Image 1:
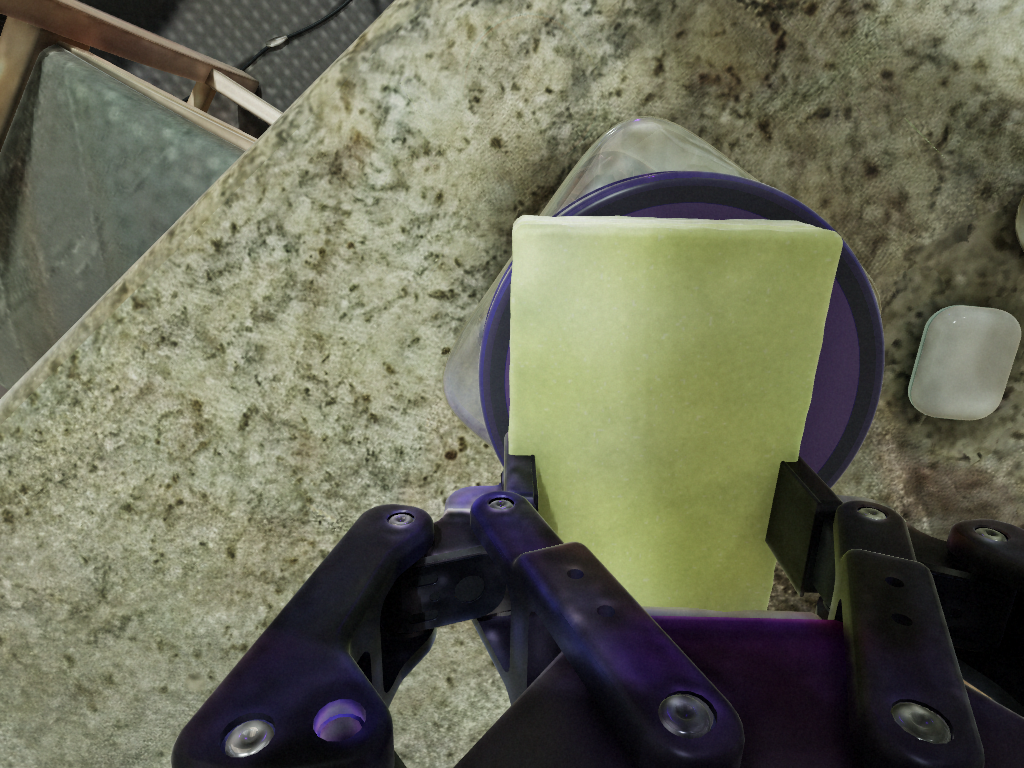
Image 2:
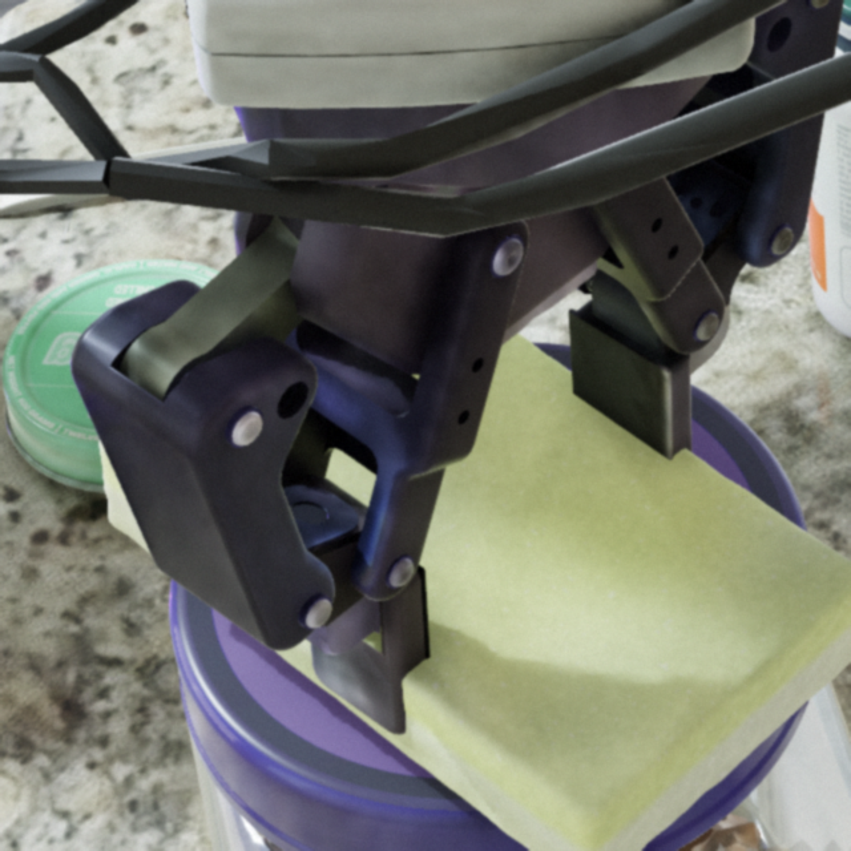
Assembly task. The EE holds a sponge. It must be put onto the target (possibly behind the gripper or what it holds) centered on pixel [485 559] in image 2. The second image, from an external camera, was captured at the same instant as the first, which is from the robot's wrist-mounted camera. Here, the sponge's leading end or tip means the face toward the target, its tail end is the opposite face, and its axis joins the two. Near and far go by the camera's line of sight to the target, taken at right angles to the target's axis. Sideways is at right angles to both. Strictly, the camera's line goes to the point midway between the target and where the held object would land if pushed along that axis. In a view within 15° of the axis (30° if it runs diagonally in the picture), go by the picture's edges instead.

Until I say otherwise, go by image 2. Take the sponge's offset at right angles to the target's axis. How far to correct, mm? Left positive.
-2.3 mm
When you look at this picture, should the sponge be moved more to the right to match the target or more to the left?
right
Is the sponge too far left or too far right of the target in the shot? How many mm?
Left, 2.3 mm
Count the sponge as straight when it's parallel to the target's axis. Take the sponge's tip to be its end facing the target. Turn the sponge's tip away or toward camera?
toward
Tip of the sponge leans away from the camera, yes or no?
Yes
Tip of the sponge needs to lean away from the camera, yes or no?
No
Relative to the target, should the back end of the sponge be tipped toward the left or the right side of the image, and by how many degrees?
Toward the left side, 5 degrees
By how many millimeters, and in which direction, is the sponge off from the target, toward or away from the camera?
17.0 mm toward the camera
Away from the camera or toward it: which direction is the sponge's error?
Toward the camera.
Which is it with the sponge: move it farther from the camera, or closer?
Move it farther from the camera, 17.0 mm.
